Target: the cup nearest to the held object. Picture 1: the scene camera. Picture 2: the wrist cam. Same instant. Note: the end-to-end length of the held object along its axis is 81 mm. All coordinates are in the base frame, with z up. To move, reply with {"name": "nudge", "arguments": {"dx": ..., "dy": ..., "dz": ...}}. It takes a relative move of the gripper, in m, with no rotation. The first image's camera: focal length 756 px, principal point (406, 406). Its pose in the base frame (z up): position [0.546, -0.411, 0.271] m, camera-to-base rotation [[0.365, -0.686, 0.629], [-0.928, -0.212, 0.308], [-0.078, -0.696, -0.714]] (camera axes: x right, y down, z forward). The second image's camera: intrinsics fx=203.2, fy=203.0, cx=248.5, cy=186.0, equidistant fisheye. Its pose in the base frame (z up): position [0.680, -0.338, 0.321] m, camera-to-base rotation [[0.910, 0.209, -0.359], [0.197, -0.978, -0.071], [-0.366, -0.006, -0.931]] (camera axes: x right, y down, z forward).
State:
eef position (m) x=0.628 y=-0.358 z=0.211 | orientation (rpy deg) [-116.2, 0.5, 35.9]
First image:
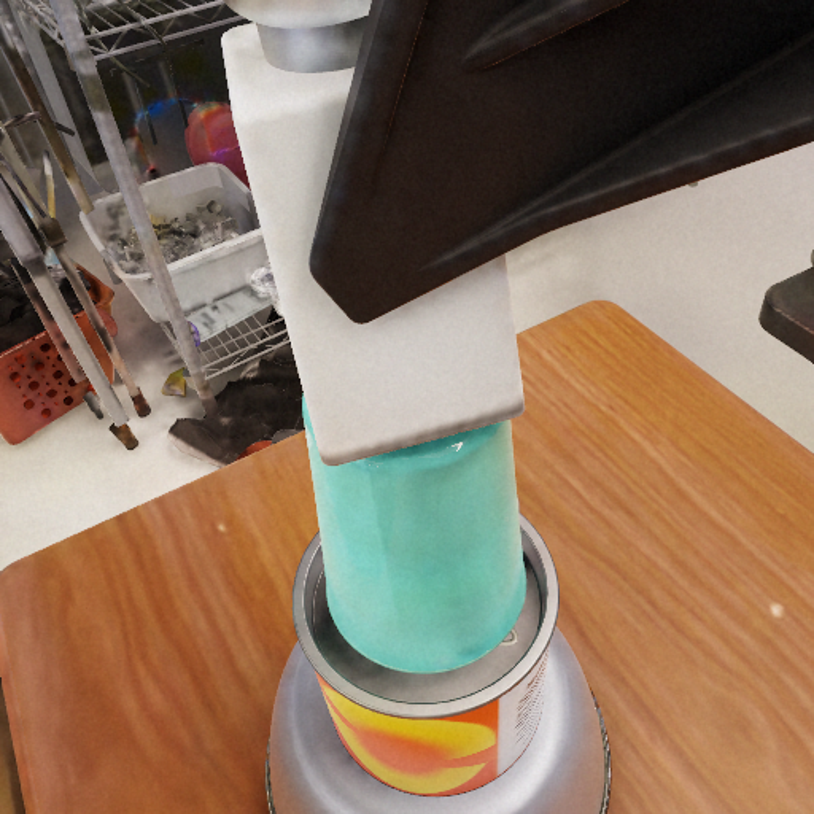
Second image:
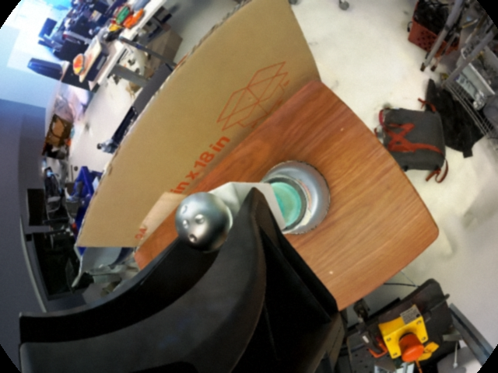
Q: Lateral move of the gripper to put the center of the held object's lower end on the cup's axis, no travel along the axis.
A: {"name": "nudge", "arguments": {"dx": 0.000, "dy": 0.000, "dz": 0.000}}
